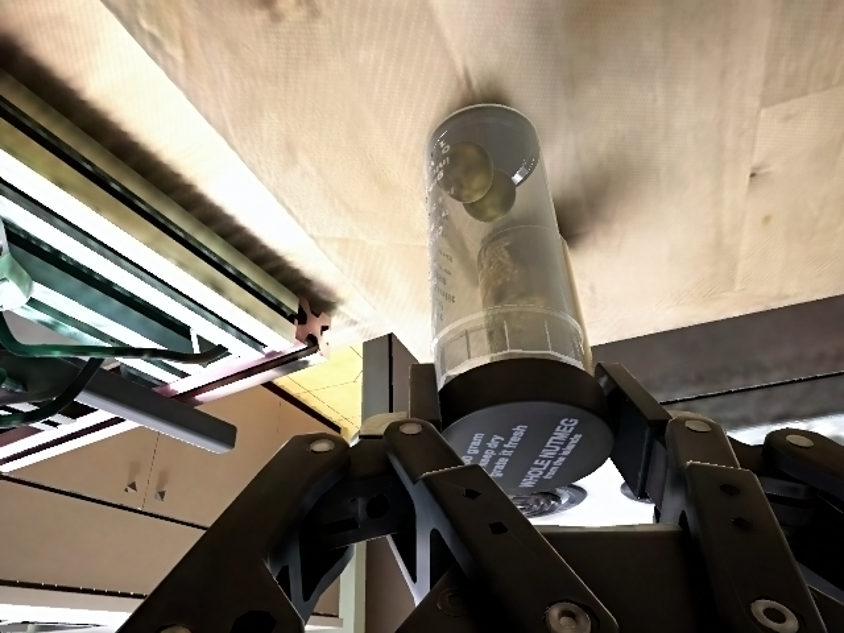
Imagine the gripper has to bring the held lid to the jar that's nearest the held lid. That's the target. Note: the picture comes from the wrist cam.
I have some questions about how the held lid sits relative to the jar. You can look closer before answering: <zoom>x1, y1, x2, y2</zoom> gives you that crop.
<zoom>420, 260, 670, 510</zoom>
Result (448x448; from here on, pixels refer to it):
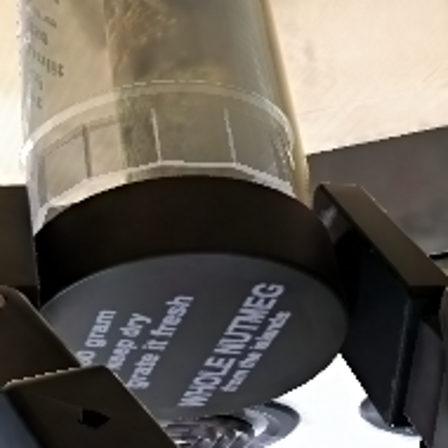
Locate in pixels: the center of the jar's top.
[164, 225]
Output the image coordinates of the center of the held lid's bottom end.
[173, 272]
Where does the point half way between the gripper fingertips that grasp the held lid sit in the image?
[163, 232]
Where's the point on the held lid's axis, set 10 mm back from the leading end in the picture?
[181, 327]
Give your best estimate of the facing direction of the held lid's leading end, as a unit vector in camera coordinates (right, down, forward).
[0.00, -0.73, 0.69]
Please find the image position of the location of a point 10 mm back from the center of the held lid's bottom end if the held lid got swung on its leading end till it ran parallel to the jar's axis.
[181, 332]
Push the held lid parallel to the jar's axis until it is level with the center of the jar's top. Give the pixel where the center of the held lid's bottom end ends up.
[167, 226]
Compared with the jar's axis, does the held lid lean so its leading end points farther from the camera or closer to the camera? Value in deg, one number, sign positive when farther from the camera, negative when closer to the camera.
+11
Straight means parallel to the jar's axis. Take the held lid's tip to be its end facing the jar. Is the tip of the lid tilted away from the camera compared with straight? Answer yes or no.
yes
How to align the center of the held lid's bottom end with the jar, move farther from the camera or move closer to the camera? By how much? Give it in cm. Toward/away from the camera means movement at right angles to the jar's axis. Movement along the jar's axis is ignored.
Closer, 0.04 cm
